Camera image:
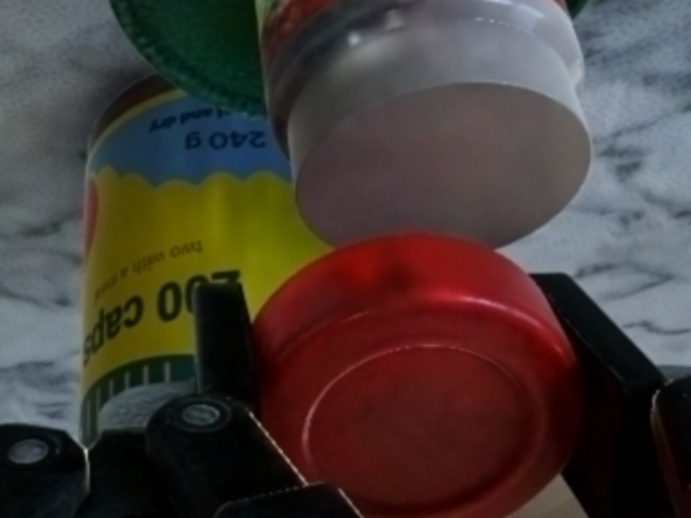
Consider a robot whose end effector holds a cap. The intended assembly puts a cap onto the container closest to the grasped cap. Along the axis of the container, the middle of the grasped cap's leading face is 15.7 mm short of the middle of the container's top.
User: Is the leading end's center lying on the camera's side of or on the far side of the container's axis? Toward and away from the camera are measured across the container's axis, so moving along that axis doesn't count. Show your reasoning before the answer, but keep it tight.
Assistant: Leading end at (397, 363), container at (442, 183)
Gap along the axis ≈ 15.7 mm
Pushed straight on, it lands at (380, 267)
Its miss has a component of 71.5 px away from the camera
Scale that way ≈ 4.02 px/mm
Offset = 71.5 / 4.02 = 17.8 mm
Answer: far side
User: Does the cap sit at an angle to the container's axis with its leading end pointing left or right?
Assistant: left
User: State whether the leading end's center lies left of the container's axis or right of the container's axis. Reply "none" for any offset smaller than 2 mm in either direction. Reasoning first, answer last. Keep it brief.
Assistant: Leading end at (397, 363), container at (442, 183)
Gap along the axis ≈ 15.7 mm
Pushed straight on, it lands at (380, 267)
Its miss has a component of 77.3 px left
Scale that way ≈ 7.2 px/mm
Offset = 77.3 / 7.2 = 10.7 mm
Answer: left
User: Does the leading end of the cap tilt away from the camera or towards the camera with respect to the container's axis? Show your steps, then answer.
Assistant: If it were straight, the cap would be seen about 62° from end-on
It's seen about 43° from end-on
Its tail end leans 62 - 43 = 19° towards the camera, so its leading end points away from the camera
Answer: away
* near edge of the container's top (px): (427, 86)
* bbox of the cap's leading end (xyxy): [240, 232, 556, 477]
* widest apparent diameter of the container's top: 303 px
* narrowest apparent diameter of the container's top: 174 px
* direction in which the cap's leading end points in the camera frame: [-0.04, -0.49, 0.87]
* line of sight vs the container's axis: 54 degrees
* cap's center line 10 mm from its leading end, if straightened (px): (410, 431)
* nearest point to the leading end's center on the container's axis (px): (466, 283)
